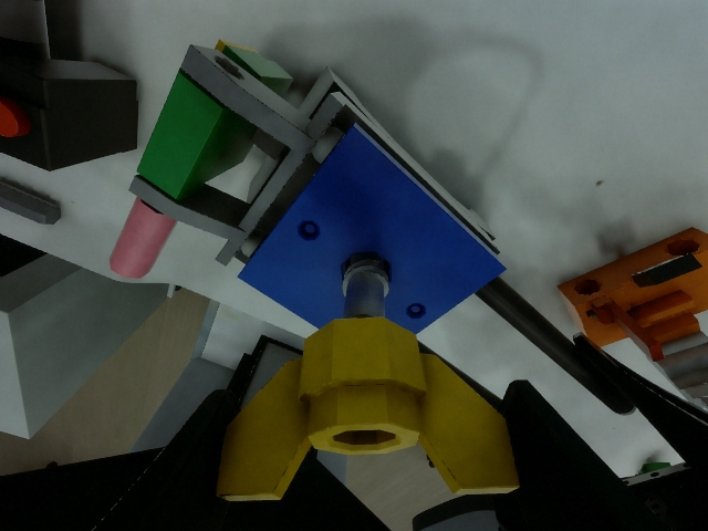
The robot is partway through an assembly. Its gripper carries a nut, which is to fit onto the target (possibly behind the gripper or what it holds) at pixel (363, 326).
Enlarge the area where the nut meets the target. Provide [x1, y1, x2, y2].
[210, 221, 520, 531]
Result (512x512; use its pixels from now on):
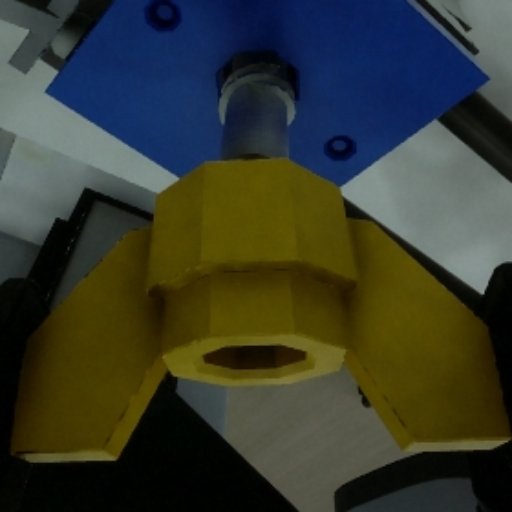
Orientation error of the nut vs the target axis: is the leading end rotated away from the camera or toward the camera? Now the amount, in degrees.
Toward, 14°
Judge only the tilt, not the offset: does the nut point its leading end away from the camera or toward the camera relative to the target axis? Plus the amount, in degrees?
Toward, 14°
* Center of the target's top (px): (252,174)
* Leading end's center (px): (249,207)
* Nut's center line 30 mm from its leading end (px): (255,385)
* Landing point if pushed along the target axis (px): (251,164)
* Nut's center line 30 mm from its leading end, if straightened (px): (239,365)
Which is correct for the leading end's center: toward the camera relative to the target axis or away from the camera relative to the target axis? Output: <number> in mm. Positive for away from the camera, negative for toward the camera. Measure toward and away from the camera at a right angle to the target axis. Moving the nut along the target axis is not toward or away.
-2.9
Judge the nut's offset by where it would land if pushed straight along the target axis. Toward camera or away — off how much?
2.9 mm toward the camera.
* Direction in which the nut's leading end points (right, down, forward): [-0.02, -0.71, 0.70]
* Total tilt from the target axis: 15°
